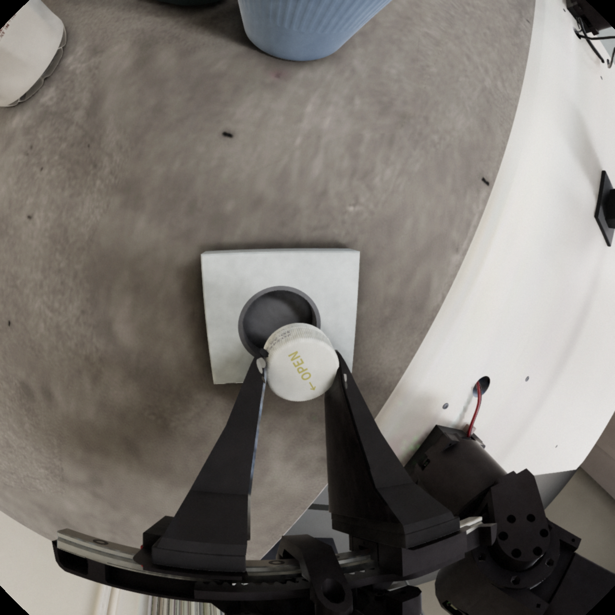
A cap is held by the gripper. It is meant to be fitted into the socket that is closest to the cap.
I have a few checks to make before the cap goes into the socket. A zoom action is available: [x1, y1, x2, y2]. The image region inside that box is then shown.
[200, 230, 390, 420]
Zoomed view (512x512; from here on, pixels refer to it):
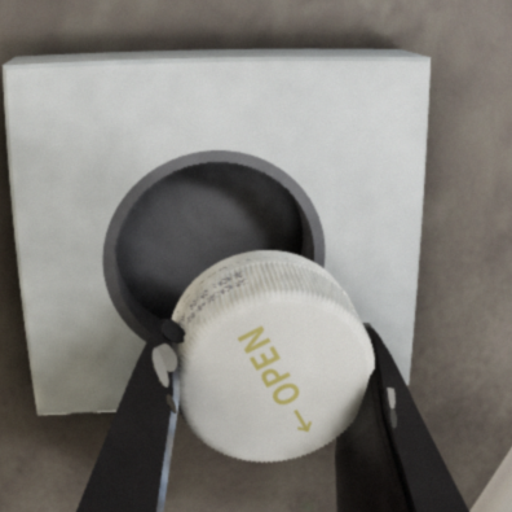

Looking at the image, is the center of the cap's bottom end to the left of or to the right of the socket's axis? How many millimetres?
Right, 2.9 mm

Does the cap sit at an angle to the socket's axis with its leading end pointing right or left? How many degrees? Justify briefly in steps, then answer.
Leading end at [261, 335]
10 mm back along its center line: [271, 366]
If it were straight, that would be at [272, 363]
The difference has a component of 2.1 px left
At about 6.66 px/mm, that's 2.1 / 6.66 = 0.3 mm
Its back end leans asin(0.3 / 10) = 2° that way, so its leading end points right
Final answer: Right, 2°

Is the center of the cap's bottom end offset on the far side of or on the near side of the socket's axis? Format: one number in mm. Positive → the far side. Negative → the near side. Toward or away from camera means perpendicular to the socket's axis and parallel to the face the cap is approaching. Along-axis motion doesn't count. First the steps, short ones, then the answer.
Leading end at [261, 335], socket at [215, 261]
Gap along the axis ≈ 12.7 mm
Pushed straight in, it lands at [249, 303]
Its miss has a component of 51.5 px to the far side
Scale that way ≈ 5.28 px/mm
Offset = 51.5 / 5.28 = 9.8 mm
Final answer: 9.8

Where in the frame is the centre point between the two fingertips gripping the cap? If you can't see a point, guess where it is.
[266, 342]

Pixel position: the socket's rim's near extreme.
[182, 168]

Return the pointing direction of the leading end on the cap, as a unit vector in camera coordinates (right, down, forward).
[-0.19, -0.33, 0.93]

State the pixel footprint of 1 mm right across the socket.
5.8

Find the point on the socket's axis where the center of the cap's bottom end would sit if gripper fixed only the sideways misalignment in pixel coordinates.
[225, 289]

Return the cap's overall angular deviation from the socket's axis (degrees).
3°
